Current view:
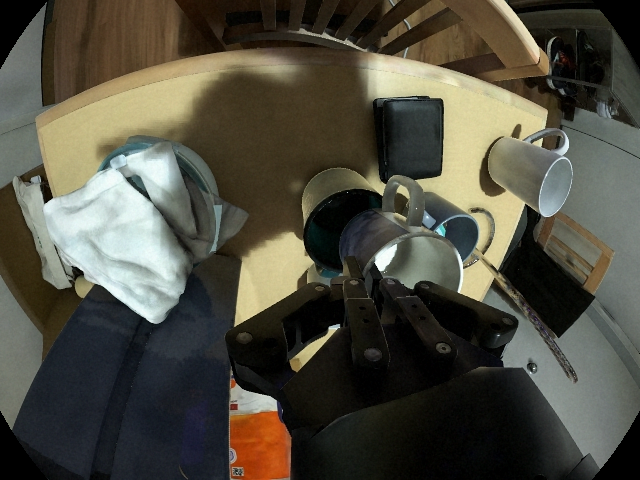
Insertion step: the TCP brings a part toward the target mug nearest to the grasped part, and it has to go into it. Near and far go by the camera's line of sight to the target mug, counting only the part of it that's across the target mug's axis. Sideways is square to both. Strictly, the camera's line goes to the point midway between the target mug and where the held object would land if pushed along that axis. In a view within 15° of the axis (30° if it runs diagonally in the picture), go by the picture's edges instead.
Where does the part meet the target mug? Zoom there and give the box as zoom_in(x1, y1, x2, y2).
zoom_in(260, 140, 500, 380)
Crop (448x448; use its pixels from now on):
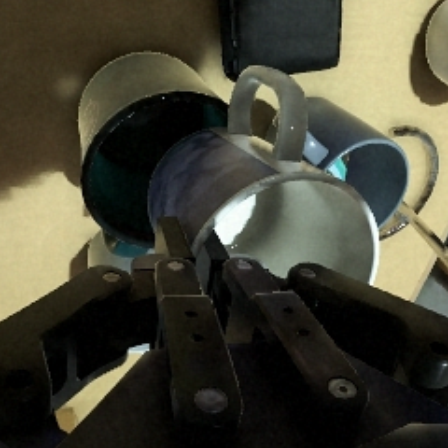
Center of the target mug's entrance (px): [174, 179]
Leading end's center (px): [217, 197]
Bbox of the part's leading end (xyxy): [147, 127, 282, 261]
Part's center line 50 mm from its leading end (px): [249, 233]
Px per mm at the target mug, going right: 1.8
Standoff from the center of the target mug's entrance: 22.4 mm
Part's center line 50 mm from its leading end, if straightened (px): [250, 259]
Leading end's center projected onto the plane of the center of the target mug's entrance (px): [205, 175]

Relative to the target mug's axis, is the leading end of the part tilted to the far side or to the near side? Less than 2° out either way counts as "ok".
Far side

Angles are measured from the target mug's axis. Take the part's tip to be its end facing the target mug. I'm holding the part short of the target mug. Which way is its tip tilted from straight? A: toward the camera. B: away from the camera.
B
